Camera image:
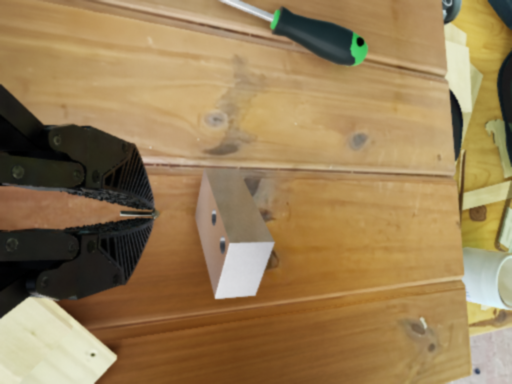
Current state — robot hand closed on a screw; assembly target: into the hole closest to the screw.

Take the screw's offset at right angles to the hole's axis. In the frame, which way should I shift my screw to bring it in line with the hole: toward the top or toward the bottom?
bottom
